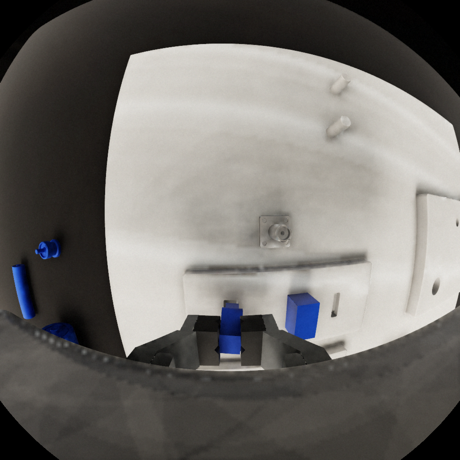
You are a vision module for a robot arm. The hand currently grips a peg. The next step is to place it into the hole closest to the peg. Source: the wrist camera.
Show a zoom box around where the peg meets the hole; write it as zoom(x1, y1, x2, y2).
zoom(180, 280, 280, 380)
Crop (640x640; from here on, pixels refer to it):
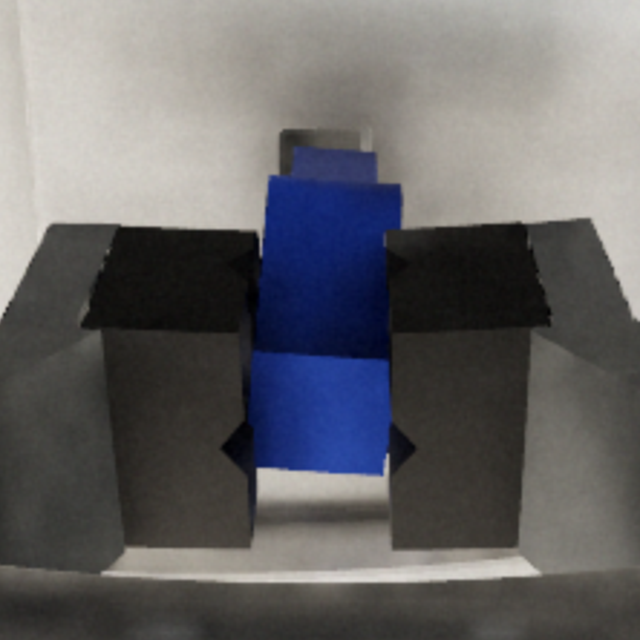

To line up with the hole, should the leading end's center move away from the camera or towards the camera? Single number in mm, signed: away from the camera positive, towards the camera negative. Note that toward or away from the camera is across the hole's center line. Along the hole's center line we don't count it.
-0.1

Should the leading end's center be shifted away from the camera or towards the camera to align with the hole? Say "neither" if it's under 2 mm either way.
neither
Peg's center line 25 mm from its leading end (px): (319, 414)

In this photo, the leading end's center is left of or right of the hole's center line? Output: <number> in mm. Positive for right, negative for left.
-0.1

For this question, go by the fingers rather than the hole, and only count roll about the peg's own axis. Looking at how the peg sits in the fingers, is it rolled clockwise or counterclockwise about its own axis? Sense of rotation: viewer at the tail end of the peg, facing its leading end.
Clockwise
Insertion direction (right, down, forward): [-0.04, -0.04, 1.00]
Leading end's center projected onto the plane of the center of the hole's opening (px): (325, 232)
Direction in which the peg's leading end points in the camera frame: [0.02, -0.03, 1.00]

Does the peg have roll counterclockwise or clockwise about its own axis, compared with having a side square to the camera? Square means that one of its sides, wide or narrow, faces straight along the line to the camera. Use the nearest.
Clockwise

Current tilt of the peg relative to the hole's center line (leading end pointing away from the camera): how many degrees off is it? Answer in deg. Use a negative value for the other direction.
+1
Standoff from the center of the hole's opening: 2.9 mm
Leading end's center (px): (326, 247)

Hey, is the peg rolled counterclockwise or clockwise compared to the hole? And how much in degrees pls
Clockwise, 5 degrees

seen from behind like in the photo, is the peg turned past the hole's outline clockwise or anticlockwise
clockwise
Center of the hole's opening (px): (326, 230)
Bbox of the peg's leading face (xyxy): [279, 145, 377, 342]
